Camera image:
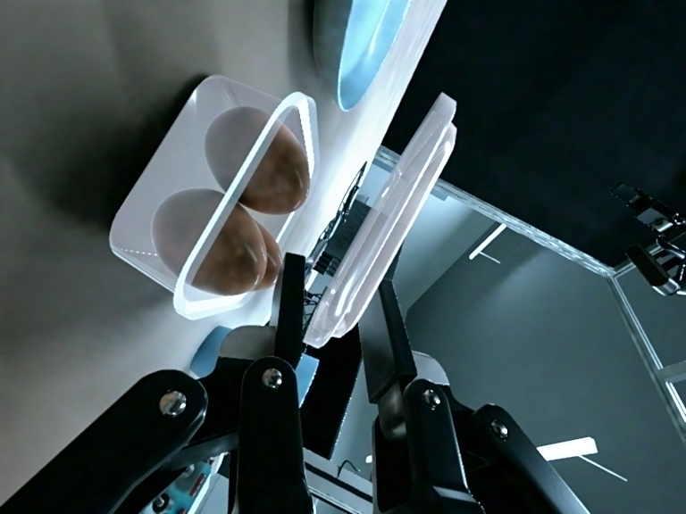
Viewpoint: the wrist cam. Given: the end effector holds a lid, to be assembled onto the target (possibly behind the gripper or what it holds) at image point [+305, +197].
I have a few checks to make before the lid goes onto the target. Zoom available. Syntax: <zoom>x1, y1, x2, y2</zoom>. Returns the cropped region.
<zoom>220, 60, 560, 400</zoom>
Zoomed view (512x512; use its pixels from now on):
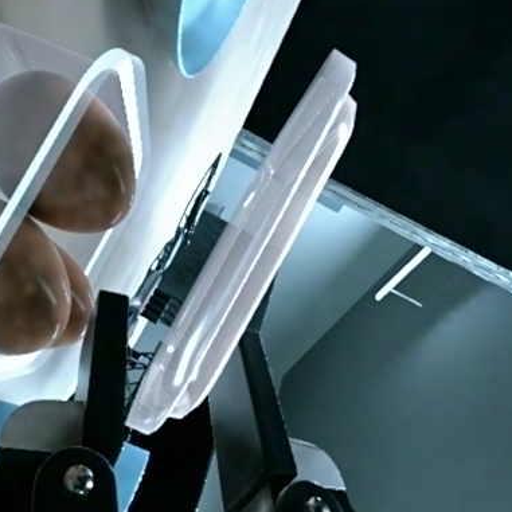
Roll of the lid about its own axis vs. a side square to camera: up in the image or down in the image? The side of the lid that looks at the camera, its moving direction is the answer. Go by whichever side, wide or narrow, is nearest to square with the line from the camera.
Up
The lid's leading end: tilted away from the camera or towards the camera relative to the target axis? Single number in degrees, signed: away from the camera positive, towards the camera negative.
-0.7
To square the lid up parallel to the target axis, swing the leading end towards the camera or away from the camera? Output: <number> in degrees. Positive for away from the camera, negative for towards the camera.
0.7
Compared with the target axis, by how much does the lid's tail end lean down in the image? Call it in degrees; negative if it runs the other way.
1.4
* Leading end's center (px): (214, 253)
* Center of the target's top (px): (128, 207)
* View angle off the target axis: 78.3°
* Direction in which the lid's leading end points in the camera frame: [-0.87, -0.48, -0.02]
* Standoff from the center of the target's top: 30 mm
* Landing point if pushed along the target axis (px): (129, 208)
